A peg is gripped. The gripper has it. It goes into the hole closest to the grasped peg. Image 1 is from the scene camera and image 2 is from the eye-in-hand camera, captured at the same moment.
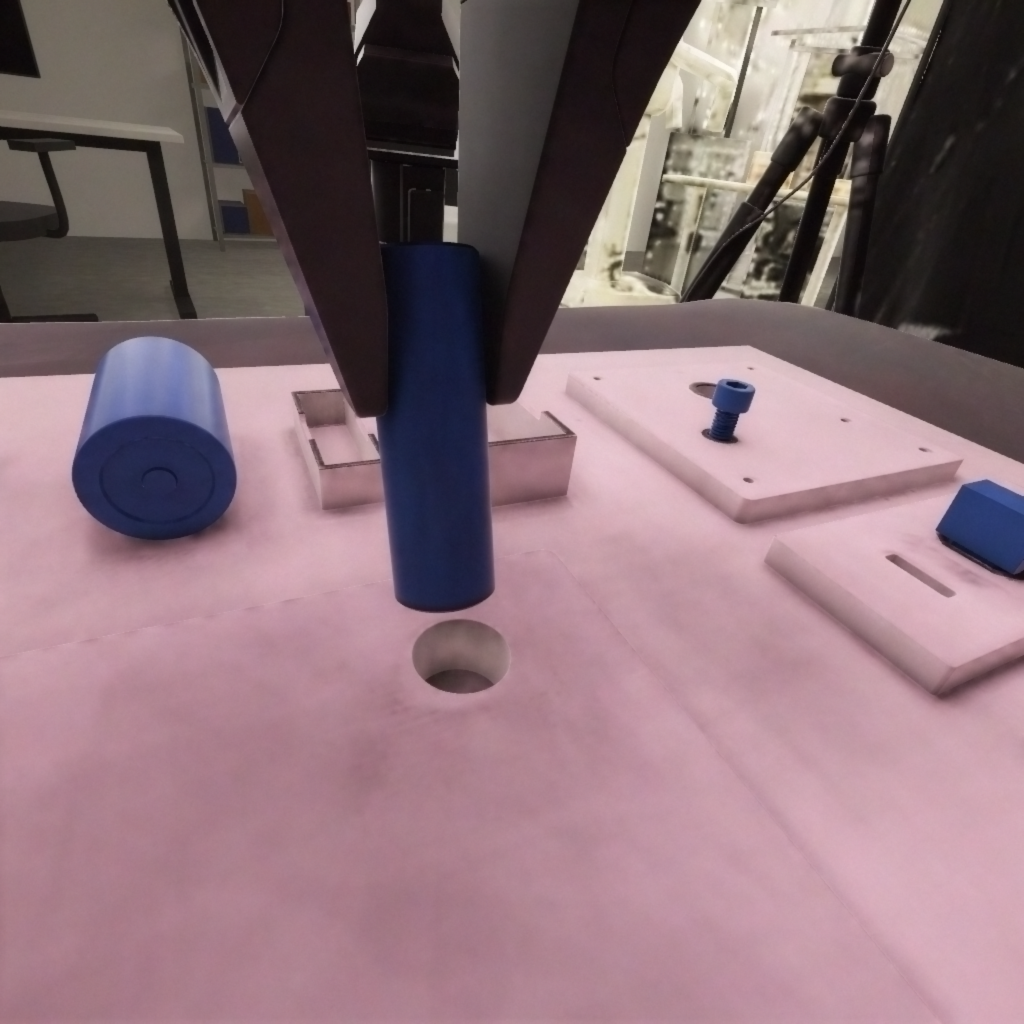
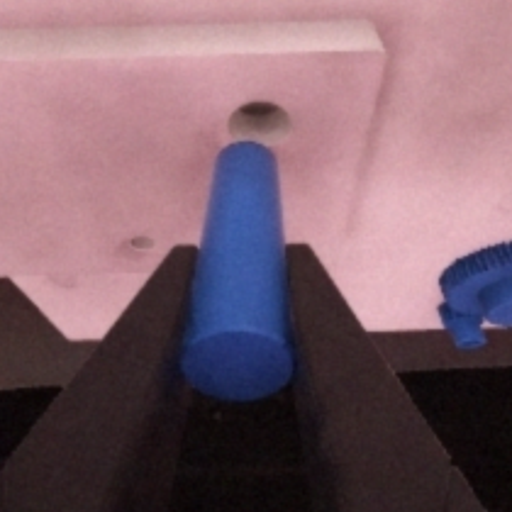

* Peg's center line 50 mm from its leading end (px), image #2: (238, 367)
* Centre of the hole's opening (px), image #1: (462, 653)
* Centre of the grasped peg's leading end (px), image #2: (246, 168)
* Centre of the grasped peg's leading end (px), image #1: (445, 591)
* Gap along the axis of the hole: 15.1 mm
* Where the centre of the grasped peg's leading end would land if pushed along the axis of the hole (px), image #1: (442, 657)
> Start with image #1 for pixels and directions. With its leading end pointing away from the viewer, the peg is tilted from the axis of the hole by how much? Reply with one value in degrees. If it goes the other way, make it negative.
-16
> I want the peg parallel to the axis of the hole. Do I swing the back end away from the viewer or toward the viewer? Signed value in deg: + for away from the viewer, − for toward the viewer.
-16
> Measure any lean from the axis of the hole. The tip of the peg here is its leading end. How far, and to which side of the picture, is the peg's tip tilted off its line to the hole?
7° to the right
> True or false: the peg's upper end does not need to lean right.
false
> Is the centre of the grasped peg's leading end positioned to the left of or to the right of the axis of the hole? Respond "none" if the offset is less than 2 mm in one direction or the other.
Left
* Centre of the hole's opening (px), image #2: (259, 126)
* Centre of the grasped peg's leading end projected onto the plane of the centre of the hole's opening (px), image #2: (246, 125)
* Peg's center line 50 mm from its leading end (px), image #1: (419, 251)
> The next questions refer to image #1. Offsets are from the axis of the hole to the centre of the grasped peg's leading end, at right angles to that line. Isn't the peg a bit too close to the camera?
Yes
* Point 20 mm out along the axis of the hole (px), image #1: (469, 563)
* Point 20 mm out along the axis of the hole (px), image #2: (261, 184)
